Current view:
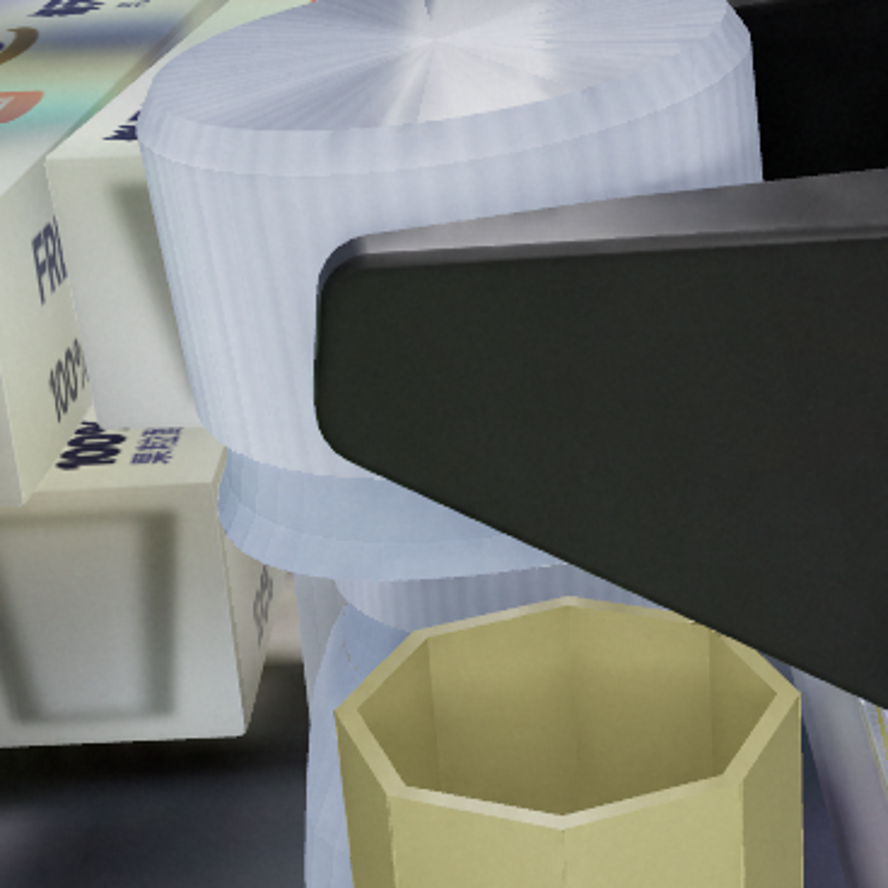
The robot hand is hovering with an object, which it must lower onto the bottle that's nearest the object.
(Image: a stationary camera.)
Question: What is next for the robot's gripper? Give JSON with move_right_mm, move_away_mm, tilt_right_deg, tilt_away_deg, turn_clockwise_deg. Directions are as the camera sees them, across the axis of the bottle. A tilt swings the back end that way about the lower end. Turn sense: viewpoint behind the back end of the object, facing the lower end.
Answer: {"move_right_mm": 3.4, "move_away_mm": -1.0, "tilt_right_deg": 4, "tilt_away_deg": 1, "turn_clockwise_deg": 0}
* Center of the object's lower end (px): [496, 443]
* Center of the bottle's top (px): [565, 701]
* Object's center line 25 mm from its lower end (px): [439, 62]
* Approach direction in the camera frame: [0.07, 0.91, 0.41]
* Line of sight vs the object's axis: 66°
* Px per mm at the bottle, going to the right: 14.9
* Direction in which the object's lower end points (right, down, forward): [0.14, 0.89, 0.43]
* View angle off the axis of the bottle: 60°
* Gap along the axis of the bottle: 19 mm
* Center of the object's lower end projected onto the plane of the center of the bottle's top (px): [515, 697]
